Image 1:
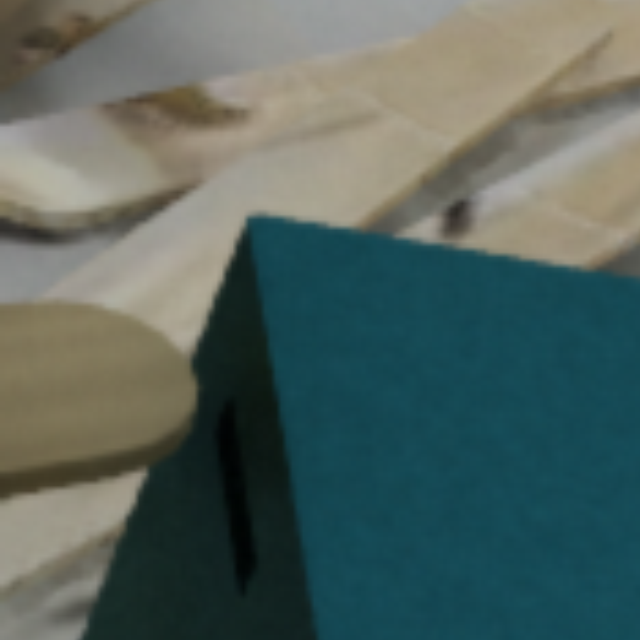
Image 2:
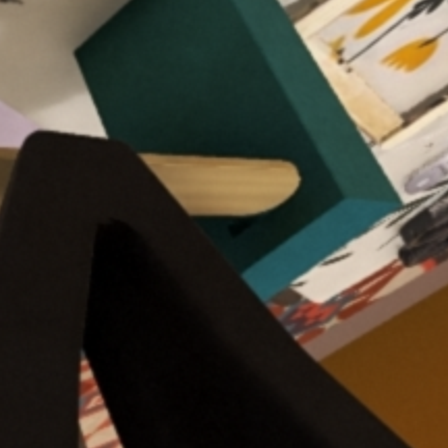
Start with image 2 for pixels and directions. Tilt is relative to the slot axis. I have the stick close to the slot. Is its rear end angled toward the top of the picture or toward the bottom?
Bottom
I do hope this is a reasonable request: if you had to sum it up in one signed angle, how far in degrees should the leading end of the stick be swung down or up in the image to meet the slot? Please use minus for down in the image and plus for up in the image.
-3°
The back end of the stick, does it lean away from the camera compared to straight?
Yes
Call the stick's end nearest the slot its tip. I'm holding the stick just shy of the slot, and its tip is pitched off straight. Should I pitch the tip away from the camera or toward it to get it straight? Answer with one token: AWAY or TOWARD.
AWAY
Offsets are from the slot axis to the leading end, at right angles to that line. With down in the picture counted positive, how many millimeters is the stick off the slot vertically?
-3.6 mm
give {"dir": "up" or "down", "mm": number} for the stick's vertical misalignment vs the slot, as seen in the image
{"dir": "up", "mm": 3.6}
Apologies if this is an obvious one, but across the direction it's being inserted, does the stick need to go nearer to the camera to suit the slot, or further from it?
further
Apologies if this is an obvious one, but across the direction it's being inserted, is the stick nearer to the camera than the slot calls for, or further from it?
nearer
